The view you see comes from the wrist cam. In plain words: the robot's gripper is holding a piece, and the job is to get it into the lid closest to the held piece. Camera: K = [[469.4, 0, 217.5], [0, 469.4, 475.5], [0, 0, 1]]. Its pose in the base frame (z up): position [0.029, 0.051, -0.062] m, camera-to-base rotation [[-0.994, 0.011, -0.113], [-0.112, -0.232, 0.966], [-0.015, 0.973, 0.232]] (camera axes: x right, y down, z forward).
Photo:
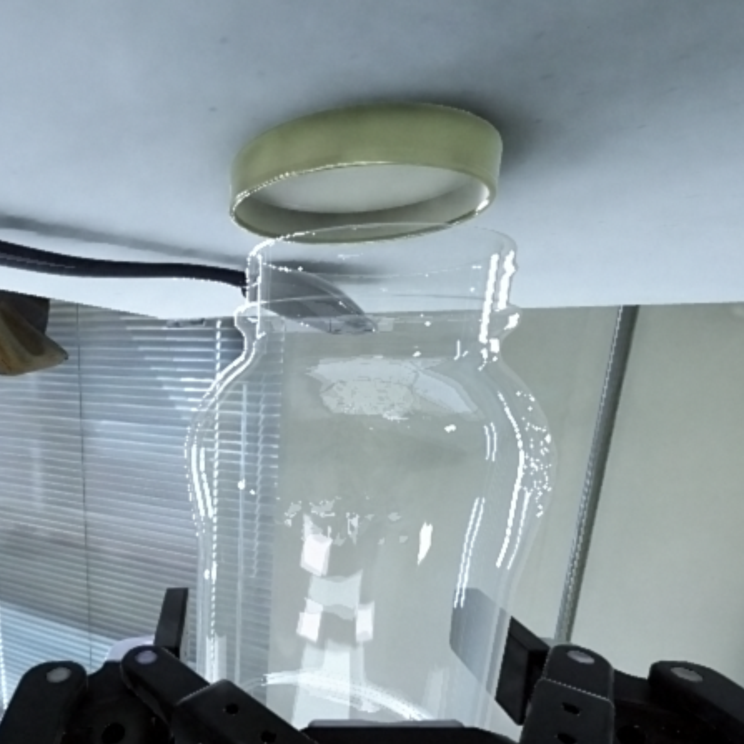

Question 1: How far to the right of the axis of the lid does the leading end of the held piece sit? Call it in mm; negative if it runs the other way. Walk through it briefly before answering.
Leading end at [372, 254], lid at [353, 213]
Gap along the axis ≈ 13.6 mm
Pushed straight in, it lands at [378, 190]
Its miss has a component of 23.1 px to the right
Scale that way ≈ 4.24 px/mm
Offset = 23.1 / 4.24 = 5.4 mm
Final answer: +5.4

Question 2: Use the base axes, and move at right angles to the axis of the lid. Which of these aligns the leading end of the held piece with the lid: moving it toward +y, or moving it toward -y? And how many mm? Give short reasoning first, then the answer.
Move to the right ≈ -5.5 mm, along [-0.93, -0.37, 0.00]
Move away from the viewer ≈ 16.2 mm, along [-0.37, 0.93, 0.00]
y: -5.5 × -0.37 + 16.2 × 0.93 = 17.1 mm
Final answer: +y, 17.1 mm

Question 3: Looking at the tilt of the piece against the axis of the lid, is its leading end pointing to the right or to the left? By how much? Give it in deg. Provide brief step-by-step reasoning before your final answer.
Leading end at [372, 254]
50 mm back along its center line: [353, 461]
If it were straight, that would be at [355, 462]
The difference has a component of 1.3 px to the left
At about 3.98 px/mm, that's 1.3 / 3.98 = 0.3 mm
Its tail end leans asin(0.3 / 50) = 0° that way
Final answer: 0°

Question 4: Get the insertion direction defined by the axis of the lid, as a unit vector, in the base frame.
[0.00, 0.00, -1.00]

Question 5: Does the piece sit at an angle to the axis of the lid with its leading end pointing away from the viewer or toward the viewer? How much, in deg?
Toward, 1°

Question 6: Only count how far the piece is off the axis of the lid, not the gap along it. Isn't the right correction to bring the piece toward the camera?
No

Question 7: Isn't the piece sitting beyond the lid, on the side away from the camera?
No

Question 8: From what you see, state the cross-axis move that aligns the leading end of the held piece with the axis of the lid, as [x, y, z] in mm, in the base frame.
[-1.0, 17.1, 0.0]
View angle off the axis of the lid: 75°
